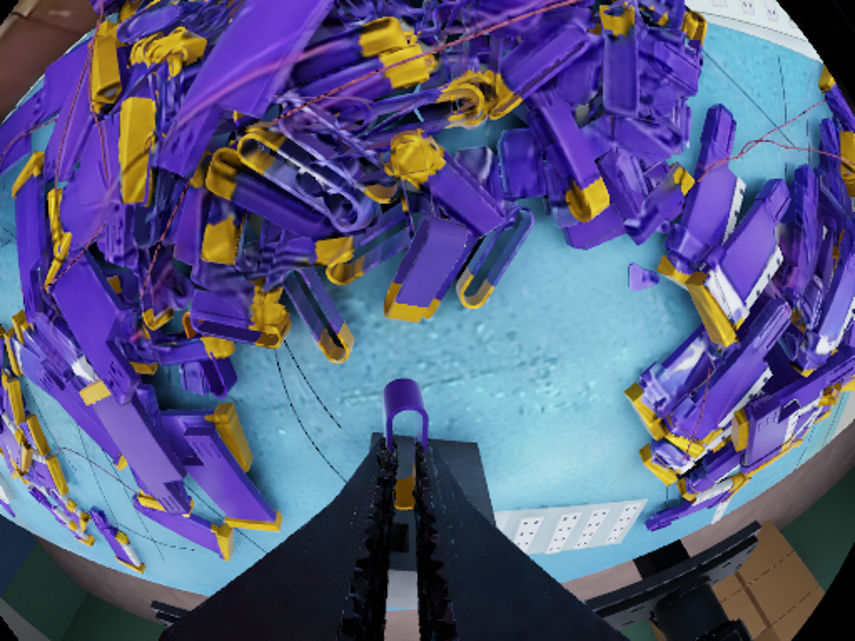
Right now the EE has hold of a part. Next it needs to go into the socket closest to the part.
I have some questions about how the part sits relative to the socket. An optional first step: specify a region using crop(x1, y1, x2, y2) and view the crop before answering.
crop(280, 370, 490, 580)
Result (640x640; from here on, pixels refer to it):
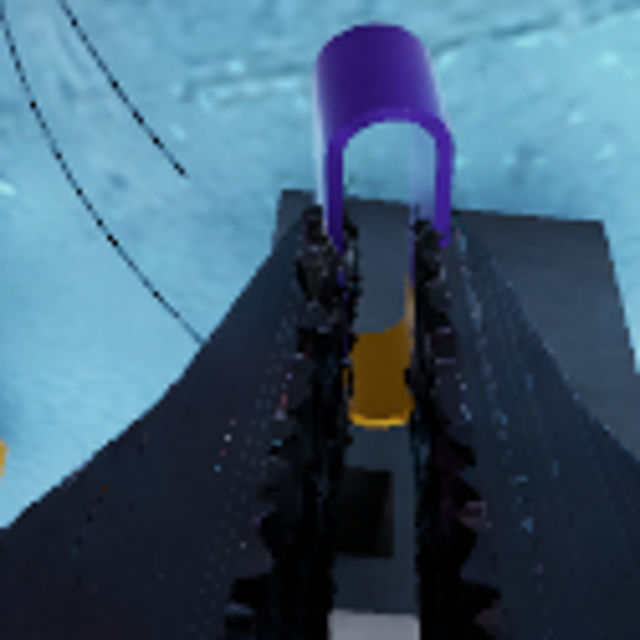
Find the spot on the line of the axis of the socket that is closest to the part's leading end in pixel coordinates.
(360, 402)
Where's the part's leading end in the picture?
(377, 383)
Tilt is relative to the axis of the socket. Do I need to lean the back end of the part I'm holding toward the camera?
No.
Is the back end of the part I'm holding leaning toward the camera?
Yes.
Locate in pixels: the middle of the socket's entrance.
(341, 509)
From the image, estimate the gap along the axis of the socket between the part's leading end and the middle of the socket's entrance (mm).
18.8
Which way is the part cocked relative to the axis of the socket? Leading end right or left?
Right
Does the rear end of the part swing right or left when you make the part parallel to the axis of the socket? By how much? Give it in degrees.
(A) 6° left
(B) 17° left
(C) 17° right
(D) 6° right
D
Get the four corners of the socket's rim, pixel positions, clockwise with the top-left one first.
(293, 460), (392, 470), (392, 559), (285, 548)
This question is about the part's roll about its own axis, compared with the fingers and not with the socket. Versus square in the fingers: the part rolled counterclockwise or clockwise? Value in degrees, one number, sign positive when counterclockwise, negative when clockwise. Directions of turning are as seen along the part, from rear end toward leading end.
9
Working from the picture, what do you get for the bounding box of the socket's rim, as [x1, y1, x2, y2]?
[285, 460, 392, 559]
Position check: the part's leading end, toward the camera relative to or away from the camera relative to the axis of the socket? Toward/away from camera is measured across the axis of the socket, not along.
Away
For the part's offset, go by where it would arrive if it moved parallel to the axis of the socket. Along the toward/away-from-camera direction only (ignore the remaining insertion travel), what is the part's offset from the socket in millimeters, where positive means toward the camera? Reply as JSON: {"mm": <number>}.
{"mm": -2.9}
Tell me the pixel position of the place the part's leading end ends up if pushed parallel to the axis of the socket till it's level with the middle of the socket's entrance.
(357, 490)
